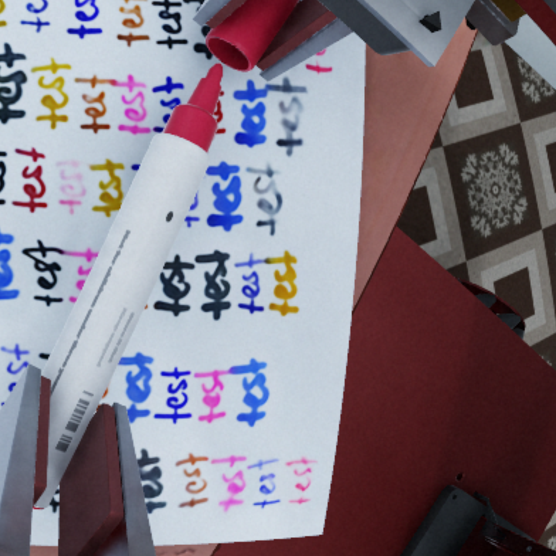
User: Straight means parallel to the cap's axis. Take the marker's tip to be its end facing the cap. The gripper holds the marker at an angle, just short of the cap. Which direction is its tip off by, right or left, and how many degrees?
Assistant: Left, 11 degrees
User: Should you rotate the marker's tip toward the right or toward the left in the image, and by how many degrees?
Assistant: Toward the right, 11°
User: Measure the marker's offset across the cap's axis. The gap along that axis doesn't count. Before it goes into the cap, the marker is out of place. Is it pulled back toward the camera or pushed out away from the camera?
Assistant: Pulled back
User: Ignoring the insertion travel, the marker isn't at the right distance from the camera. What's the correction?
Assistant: Move it farther from the camera.
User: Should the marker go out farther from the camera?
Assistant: Yes
